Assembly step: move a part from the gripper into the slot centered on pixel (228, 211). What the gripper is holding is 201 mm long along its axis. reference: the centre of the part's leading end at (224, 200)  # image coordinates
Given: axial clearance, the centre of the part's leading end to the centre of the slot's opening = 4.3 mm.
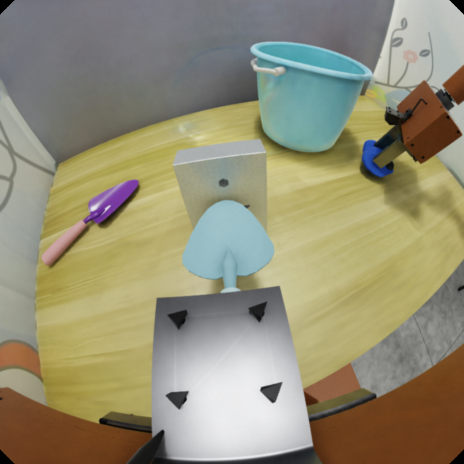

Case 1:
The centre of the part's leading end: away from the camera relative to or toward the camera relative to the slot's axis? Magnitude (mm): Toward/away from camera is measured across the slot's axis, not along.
18.4 mm toward
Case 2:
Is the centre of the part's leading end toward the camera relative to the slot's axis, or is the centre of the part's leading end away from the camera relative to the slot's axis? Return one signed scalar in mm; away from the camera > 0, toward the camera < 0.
-18.4
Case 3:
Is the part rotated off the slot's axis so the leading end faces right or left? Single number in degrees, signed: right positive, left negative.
-1
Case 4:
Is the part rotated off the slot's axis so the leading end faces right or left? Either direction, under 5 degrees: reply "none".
none
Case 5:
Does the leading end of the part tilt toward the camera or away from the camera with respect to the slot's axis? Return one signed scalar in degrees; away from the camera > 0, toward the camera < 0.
-2
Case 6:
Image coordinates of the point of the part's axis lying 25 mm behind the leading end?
(225, 217)
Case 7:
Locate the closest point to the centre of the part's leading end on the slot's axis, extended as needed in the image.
(228, 214)
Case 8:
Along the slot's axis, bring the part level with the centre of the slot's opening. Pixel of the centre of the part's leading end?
(224, 198)
